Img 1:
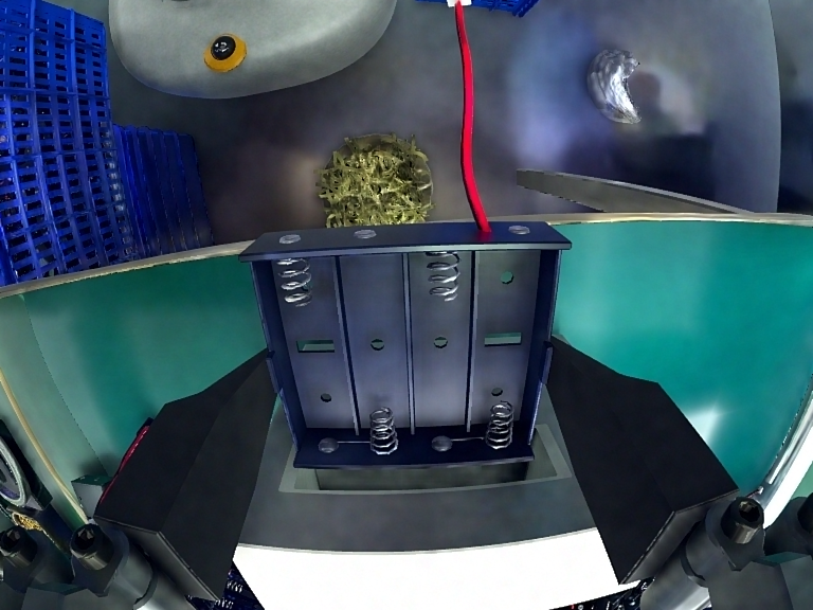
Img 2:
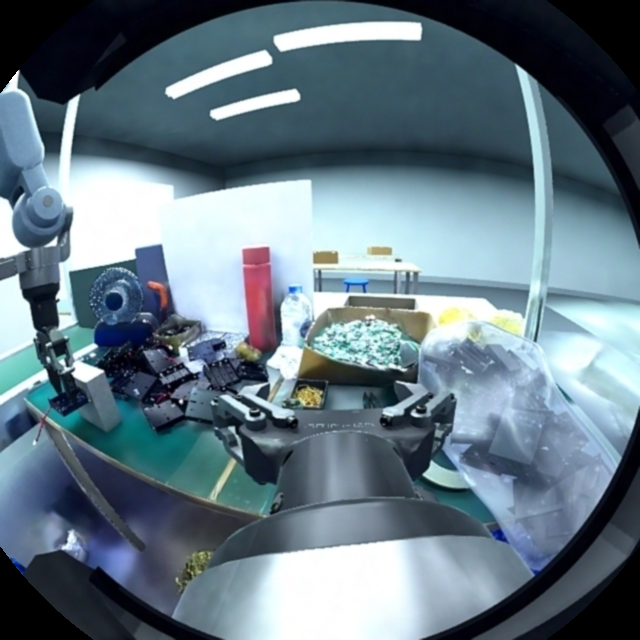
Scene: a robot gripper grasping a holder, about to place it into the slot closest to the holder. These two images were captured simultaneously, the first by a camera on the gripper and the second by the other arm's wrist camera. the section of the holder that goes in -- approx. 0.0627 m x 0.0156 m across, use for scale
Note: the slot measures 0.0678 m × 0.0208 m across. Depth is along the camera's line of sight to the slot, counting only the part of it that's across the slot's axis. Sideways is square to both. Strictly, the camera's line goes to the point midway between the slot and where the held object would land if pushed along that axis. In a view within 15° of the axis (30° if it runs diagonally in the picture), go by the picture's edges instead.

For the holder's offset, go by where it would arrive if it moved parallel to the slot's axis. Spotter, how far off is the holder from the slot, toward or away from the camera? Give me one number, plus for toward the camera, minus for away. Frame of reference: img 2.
+2 mm
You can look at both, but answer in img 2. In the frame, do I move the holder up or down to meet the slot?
up
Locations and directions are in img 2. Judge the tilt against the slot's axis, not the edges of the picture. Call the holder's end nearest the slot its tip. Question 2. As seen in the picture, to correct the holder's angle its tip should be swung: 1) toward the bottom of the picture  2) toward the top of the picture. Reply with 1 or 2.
2
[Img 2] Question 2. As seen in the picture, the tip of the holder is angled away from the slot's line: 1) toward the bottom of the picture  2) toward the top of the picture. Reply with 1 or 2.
1
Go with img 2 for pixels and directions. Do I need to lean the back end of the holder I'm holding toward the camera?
No.
